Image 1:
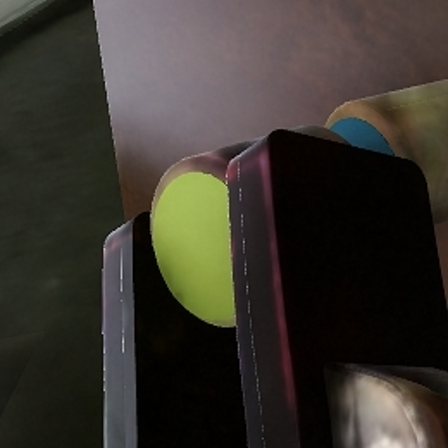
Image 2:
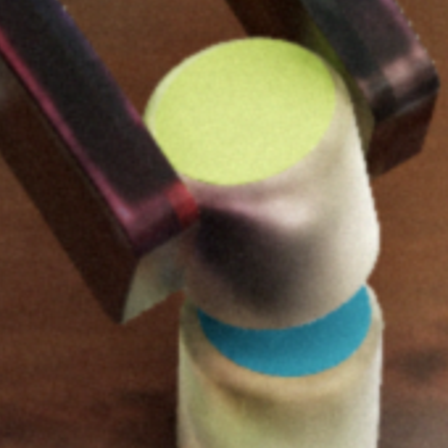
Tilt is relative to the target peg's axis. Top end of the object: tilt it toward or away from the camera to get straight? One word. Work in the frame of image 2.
away
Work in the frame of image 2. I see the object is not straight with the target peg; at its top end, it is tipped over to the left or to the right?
It is tipped to the left.
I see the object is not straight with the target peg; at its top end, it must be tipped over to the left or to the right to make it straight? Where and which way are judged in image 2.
It must be tipped to the right.
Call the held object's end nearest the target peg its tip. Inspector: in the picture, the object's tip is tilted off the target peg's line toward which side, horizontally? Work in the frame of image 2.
Right
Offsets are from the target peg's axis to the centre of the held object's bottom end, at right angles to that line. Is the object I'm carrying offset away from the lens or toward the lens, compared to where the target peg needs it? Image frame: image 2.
It's offset away from the lens.
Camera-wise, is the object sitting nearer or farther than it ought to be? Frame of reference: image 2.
farther
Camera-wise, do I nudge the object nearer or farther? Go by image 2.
nearer
